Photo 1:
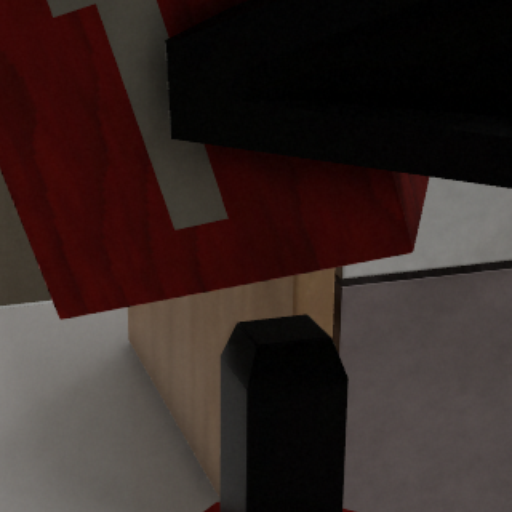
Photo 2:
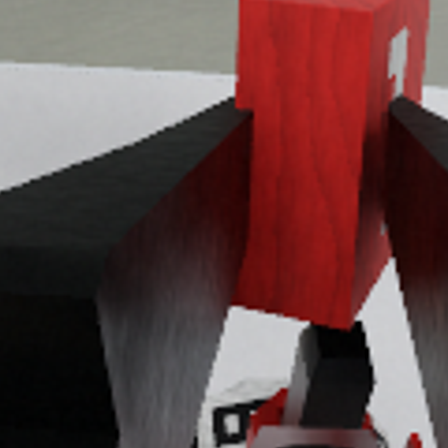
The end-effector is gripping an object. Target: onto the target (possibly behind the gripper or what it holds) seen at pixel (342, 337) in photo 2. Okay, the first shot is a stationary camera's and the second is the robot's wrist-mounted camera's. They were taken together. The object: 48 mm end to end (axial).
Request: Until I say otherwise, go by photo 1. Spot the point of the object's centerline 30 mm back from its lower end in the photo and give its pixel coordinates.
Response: (160, 11)
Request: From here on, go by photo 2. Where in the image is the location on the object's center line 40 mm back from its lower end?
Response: (343, 30)
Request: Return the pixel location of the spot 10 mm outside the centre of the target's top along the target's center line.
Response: (352, 298)
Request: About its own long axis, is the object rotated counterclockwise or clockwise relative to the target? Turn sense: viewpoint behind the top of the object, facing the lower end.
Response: Clockwise
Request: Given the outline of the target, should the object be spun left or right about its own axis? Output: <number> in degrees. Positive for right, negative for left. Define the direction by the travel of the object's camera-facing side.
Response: 22.6
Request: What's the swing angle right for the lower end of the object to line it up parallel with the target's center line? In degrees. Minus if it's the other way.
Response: -8.0
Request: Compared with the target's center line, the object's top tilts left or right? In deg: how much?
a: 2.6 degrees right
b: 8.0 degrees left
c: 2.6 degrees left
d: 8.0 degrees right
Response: b
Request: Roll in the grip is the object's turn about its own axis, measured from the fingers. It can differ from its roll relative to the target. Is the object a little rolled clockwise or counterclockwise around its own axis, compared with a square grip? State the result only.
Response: Clockwise
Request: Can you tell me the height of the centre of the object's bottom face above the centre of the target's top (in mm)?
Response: 11.9 mm
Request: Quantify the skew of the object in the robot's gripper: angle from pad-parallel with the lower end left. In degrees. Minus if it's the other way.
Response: 1.4
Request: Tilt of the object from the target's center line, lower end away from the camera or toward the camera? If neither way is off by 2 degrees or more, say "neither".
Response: Toward
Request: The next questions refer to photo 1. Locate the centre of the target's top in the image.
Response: (282, 328)
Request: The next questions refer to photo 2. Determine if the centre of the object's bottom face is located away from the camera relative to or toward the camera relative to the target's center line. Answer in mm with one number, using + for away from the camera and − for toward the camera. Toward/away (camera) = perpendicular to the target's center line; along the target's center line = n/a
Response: 4.8
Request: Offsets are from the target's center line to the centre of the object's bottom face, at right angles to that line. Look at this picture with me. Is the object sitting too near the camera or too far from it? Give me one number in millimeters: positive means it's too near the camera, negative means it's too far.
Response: -4.8 mm
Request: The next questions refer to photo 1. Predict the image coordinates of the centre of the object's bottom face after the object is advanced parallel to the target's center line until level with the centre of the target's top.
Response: (238, 344)
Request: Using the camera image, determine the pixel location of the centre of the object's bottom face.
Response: (239, 249)
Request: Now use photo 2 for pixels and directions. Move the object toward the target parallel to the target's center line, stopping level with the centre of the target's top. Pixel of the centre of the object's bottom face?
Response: (317, 311)
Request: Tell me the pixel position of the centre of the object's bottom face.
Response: (327, 263)
